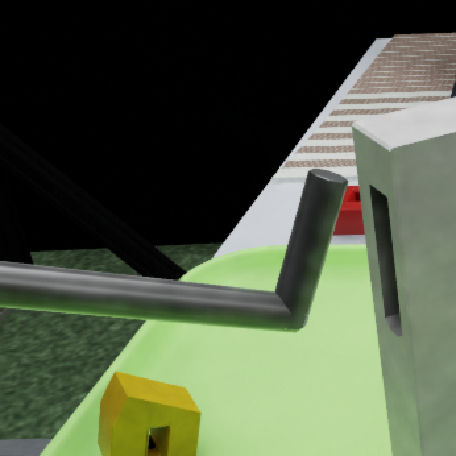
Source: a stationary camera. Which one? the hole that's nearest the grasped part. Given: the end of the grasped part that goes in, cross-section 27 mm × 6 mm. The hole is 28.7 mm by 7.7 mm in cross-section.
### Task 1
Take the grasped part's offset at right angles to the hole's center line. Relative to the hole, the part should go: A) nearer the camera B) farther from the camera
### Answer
B
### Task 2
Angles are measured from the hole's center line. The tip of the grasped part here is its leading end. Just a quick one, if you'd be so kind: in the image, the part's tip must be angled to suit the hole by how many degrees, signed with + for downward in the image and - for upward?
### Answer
-21°
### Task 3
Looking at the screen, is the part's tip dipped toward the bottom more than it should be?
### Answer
Yes
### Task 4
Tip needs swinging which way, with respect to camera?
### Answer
Toward the camera.
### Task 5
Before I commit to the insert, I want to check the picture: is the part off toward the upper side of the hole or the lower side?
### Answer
It's off toward the upper side in the picture.
